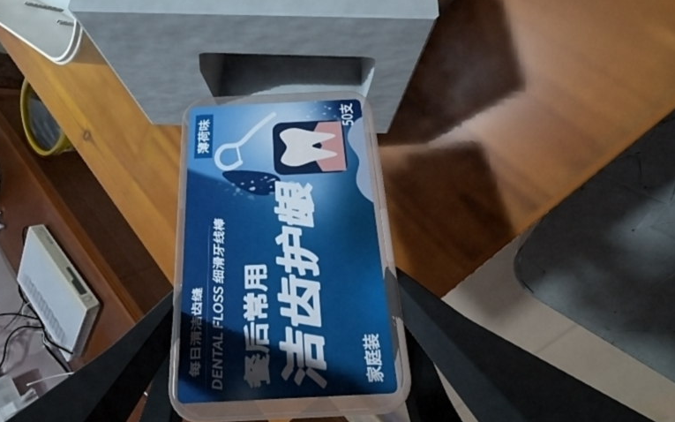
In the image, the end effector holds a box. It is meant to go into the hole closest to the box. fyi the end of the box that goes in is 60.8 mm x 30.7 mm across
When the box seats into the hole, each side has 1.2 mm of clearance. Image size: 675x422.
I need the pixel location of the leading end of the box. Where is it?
[277, 115]
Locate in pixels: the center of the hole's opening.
[285, 84]
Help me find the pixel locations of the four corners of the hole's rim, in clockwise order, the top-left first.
[193, 52], [378, 57], [363, 110], [214, 105]
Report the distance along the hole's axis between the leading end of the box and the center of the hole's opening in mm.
18 mm
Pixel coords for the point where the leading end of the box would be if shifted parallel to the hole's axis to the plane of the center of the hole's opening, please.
[280, 71]
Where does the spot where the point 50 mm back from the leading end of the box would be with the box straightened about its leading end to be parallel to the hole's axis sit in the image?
[265, 259]
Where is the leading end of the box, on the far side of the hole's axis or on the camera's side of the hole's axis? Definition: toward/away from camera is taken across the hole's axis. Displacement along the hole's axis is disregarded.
camera's side
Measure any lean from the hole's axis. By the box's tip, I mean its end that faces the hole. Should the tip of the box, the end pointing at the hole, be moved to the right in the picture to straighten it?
Yes
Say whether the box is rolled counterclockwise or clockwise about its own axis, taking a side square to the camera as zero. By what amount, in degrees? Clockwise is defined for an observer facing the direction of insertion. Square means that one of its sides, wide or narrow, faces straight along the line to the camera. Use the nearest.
counterclockwise, 1 degree
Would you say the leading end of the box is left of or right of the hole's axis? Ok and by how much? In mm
left, 2 mm
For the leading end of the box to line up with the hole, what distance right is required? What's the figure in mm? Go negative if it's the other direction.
2
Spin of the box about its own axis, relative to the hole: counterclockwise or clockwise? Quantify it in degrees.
clockwise, 1 degree
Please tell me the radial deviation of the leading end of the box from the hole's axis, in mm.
8 mm
